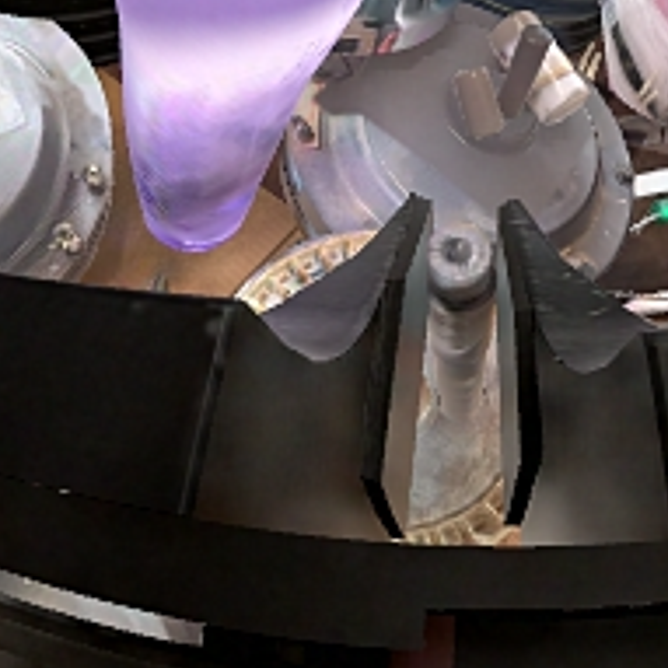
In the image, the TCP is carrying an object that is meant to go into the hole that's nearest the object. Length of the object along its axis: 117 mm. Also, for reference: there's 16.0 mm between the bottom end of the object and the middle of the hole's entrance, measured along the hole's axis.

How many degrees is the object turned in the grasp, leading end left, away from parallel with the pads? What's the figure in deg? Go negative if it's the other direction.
-1
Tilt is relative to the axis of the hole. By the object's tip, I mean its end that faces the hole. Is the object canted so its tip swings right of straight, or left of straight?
Right
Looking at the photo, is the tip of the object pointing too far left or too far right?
It's pointing too far right.
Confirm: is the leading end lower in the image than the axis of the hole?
Yes
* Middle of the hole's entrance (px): (393, 393)
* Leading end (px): (460, 402)
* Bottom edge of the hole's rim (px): (391, 431)
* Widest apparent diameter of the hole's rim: 80 px
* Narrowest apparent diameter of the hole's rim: 73 px
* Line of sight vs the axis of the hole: 20 deg
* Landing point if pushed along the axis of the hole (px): (444, 412)
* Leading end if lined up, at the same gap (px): (405, 382)
